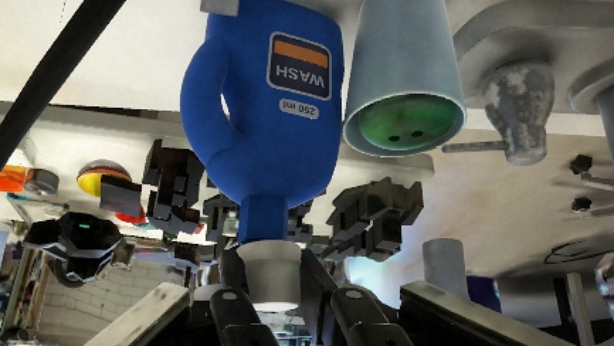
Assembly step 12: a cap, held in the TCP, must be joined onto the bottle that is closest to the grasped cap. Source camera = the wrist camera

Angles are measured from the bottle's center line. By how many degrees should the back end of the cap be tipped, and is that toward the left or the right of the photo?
7°, toward the left.
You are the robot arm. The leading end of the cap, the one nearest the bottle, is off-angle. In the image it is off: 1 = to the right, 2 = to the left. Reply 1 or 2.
2
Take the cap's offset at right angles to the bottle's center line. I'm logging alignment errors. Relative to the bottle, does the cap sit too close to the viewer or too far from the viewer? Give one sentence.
It sits too close to the viewer.
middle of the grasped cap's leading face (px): (267, 249)
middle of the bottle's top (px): (261, 244)
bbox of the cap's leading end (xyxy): [235, 239, 300, 258]
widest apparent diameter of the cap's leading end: 65 px
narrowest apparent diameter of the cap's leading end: 19 px
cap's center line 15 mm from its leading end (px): (270, 286)
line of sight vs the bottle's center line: 71°
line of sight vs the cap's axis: 73°
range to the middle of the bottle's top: 17.3 cm
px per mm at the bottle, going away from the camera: 0.8
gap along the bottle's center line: 3 mm
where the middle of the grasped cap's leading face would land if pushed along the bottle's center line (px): (268, 241)
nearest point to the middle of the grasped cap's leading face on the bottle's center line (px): (261, 252)
